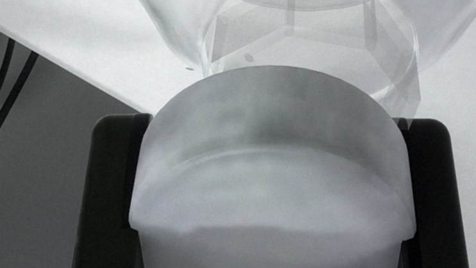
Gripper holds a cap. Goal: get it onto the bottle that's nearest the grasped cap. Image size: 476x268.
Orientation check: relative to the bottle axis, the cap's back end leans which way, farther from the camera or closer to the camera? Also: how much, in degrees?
0 degrees

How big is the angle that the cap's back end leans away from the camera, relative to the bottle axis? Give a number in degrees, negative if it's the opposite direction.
0

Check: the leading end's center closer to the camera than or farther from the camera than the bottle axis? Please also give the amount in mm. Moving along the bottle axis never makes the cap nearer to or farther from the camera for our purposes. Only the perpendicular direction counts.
farther, 5.6 mm

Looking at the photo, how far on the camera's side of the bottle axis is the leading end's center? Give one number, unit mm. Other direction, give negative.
-5.6

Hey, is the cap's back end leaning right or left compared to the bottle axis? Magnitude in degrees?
right, 1 degree
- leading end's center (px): (272,163)
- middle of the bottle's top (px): (308,114)
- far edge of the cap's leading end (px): (271,248)
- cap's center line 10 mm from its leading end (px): (270,231)
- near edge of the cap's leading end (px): (274,59)
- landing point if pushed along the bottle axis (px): (273,150)
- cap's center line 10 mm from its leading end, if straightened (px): (269,231)
